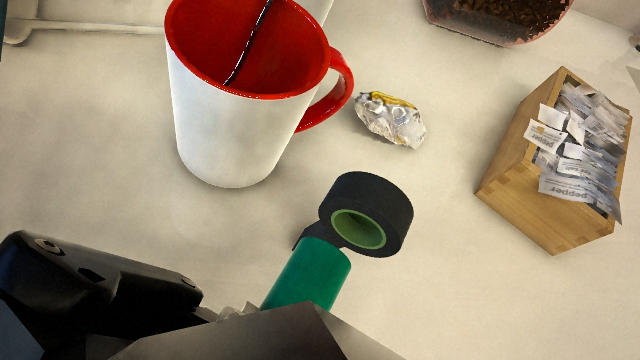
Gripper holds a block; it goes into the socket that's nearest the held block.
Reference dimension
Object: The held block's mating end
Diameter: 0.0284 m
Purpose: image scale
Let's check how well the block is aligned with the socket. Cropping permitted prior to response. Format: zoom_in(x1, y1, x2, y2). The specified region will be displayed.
zoom_in(270, 130, 490, 350)
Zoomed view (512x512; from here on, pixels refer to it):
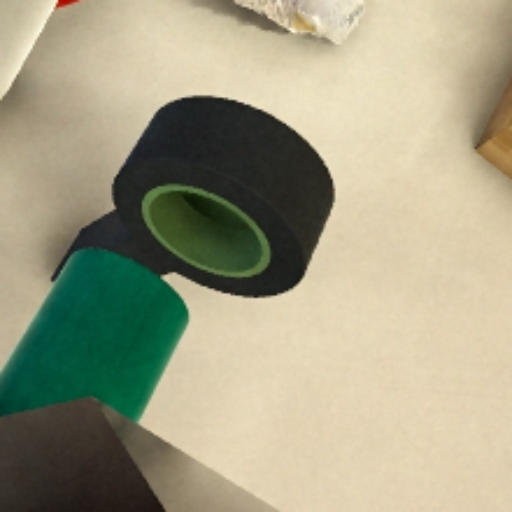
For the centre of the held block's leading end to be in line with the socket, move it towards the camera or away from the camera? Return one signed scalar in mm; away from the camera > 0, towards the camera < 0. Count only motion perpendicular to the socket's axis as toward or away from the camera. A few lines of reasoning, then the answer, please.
Leading end at [130, 288], socket at [204, 232]
Gap along the axis ≈ 27.9 mm
Pushed straight in, it lands at [184, 190]
Its miss has a component of 27.2 px towards the camera
Scale that way ≈ 2.28 px/mm
Offset = 27.2 / 2.28 = 11.9 mm
So: 11.9
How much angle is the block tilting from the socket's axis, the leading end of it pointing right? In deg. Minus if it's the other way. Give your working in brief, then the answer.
Leading end at [130, 288]
20 mm back along its center line: [84, 370]
If it were straight, that would be at [85, 368]
The difference has a component of 0.5 px left
At about 5.08 px/mm, that's 0.5 / 5.08 = 0.1 mm
Its tail end leans asin(0.1 / 20) = 0° that way
So: 0
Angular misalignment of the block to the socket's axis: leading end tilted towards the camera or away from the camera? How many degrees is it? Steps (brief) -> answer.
If it were straight, the block would be seen about 64° from end-on
It's seen about 68° from end-on
Its tail end leans 68 - 64 = 4° away from the camera, so its leading end points towards the camera
So: 4° towards
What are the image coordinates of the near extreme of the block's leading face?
[142, 262]
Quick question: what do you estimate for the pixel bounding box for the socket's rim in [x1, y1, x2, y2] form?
[149, 191, 261, 271]
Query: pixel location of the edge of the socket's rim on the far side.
[189, 258]
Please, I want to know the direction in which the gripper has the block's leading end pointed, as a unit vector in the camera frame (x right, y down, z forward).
[0.47, -0.72, 0.52]
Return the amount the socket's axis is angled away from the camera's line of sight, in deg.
59
